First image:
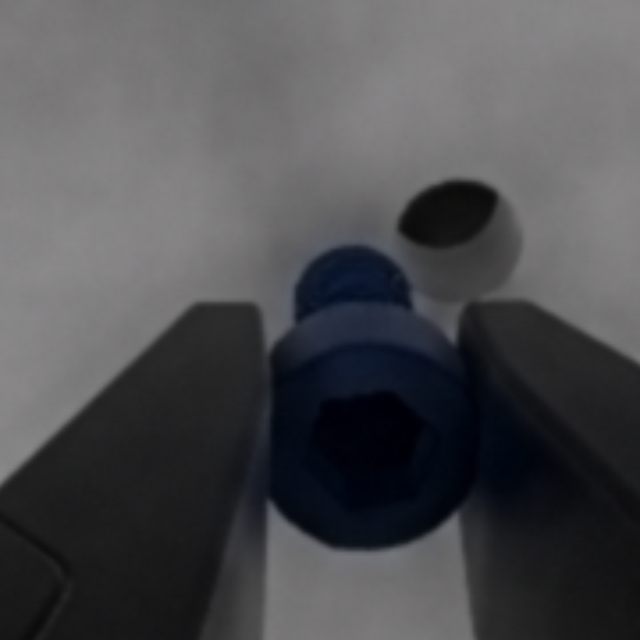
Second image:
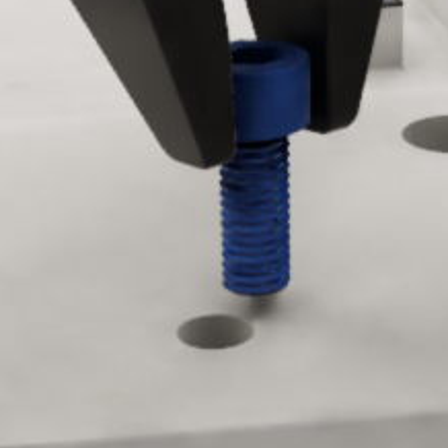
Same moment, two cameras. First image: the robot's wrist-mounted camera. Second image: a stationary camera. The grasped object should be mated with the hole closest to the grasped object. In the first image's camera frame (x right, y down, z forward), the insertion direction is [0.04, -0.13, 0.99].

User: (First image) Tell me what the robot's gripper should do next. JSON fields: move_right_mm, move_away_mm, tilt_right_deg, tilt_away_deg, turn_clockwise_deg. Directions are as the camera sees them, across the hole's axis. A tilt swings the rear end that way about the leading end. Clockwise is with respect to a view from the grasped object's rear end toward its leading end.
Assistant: {"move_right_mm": 8.2, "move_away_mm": -1.4, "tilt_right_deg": 0, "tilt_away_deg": 0, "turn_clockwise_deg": 0}
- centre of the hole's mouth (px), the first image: (458, 242)
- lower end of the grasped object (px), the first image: (351, 298)
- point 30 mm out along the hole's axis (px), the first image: (509, 389)
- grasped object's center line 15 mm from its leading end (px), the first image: (360, 371)
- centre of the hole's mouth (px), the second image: (215, 330)
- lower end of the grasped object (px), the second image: (256, 283)
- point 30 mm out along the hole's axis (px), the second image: (206, 84)
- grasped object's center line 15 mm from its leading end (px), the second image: (253, 166)
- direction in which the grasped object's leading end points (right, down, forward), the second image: [0.07, 0.88, 0.46]
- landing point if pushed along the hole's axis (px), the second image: (256, 304)
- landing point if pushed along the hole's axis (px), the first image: (349, 287)

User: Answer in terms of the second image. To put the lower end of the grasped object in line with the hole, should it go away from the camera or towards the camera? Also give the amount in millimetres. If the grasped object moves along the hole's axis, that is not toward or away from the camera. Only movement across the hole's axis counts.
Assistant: towards, 6.7 mm

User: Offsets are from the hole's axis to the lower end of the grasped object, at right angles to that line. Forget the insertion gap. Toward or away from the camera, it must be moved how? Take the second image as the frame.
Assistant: Toward the camera
